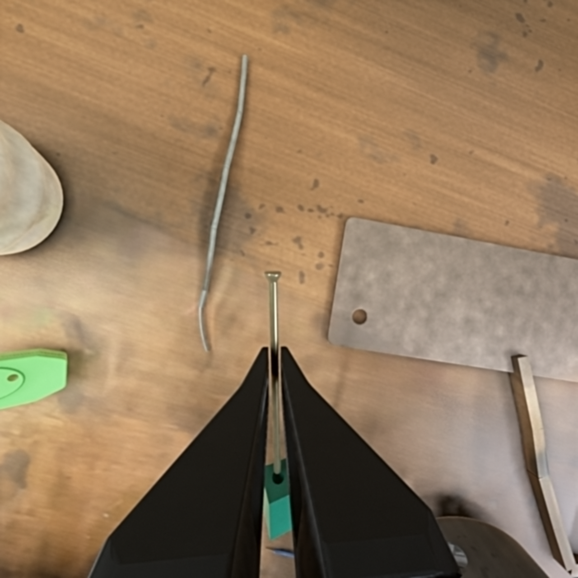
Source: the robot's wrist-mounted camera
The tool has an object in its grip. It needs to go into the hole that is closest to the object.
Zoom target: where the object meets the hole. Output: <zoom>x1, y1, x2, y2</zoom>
<zoom>230, 420, 330, 520</zoom>
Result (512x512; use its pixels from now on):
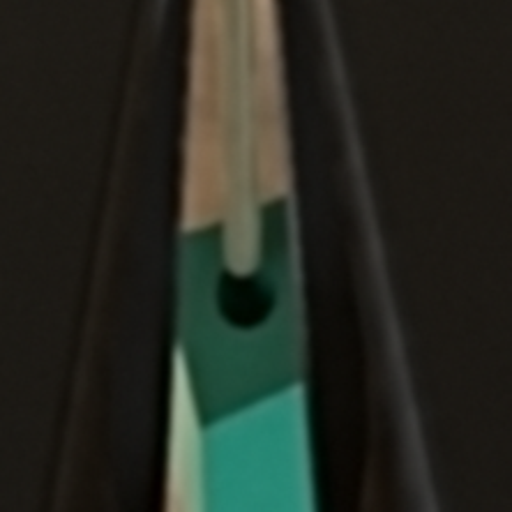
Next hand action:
Tilt the object's tail end 2.5° toward the viewer, pivoting on its leading end. Shift the object 1.7 mm toward the viewer. Then slide it straight in.
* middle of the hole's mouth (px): [246, 291]
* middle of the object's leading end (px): [242, 259]
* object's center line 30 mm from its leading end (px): [237, 36]
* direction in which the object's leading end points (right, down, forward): [0.01, 0.97, 0.23]
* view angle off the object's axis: 36.2°
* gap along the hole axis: 2.5 mm
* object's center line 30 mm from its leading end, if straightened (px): [238, 47]
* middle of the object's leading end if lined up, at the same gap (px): [246, 275]
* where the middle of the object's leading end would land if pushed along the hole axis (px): [242, 275]
